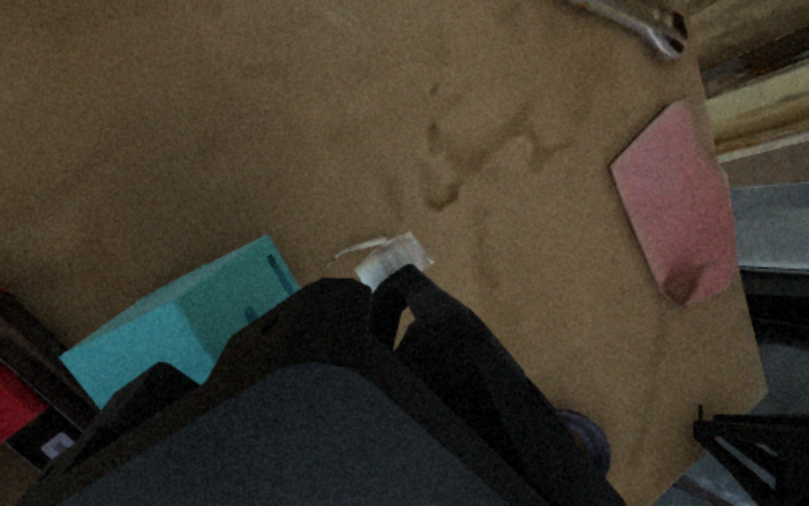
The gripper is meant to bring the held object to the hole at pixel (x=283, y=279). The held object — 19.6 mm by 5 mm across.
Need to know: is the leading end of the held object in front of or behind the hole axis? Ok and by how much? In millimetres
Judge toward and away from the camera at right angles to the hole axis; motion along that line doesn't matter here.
In front, 9 mm
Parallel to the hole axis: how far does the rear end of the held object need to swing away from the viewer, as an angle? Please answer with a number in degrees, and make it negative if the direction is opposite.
-2
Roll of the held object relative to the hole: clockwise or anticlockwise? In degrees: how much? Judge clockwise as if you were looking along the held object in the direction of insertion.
Anticlockwise, 3°
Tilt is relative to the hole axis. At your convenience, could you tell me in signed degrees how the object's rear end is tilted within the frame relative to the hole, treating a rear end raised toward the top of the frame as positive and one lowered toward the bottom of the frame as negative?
+5°
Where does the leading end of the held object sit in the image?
x=363, y=284
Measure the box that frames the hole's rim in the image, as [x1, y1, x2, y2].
[266, 253, 299, 306]
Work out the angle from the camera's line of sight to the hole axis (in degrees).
70°
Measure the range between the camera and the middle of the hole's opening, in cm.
16.8 cm
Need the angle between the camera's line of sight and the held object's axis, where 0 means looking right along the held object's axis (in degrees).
82°
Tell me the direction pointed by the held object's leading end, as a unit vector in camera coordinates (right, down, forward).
[-0.85, 0.52, 0.01]
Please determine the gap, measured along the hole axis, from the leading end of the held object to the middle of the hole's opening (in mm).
30 mm
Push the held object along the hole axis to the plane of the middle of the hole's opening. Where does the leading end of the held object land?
x=293, y=318
